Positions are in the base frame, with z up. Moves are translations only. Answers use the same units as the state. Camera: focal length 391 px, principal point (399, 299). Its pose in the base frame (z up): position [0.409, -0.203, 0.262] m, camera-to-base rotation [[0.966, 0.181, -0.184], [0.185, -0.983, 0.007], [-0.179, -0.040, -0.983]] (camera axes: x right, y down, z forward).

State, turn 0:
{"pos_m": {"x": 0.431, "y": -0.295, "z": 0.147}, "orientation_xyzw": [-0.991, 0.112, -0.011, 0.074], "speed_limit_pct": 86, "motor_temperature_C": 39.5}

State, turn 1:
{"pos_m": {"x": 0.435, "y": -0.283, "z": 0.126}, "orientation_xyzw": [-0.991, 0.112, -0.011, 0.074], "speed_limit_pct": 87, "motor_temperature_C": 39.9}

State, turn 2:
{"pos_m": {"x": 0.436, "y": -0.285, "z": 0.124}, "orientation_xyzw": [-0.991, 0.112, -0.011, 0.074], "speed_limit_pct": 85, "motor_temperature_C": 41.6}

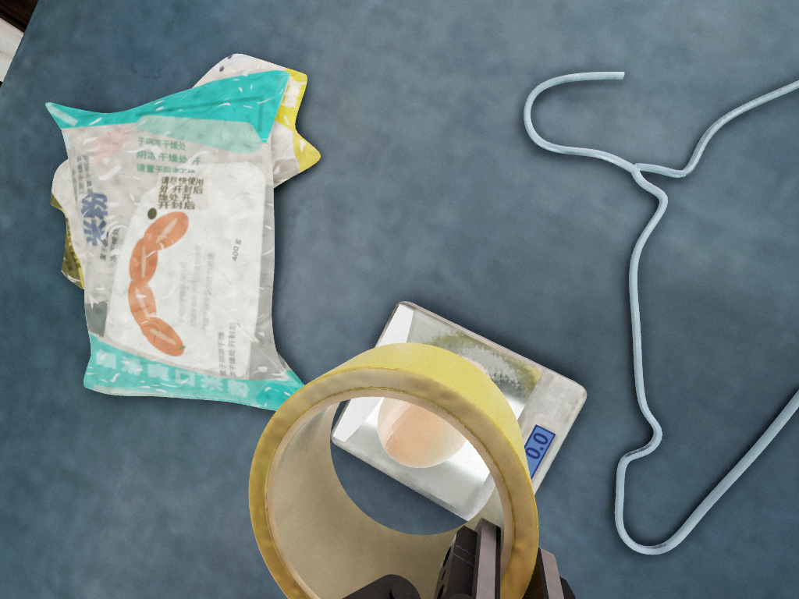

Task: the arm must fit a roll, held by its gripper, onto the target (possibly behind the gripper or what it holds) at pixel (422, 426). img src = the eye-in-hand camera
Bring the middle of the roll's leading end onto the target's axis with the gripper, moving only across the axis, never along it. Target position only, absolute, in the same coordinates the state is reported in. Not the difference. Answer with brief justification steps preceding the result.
Now at {"x": 0.436, "y": -0.285, "z": 0.124}
Move by {"x": 0.002, "y": 0.009, "z": 0.000}
x: 0.436 + 0.002 = 0.438
y: -0.285 + 0.009 = -0.276
z: 0.124 + 0.000 = 0.124
=> {"x": 0.438, "y": -0.276, "z": 0.124}
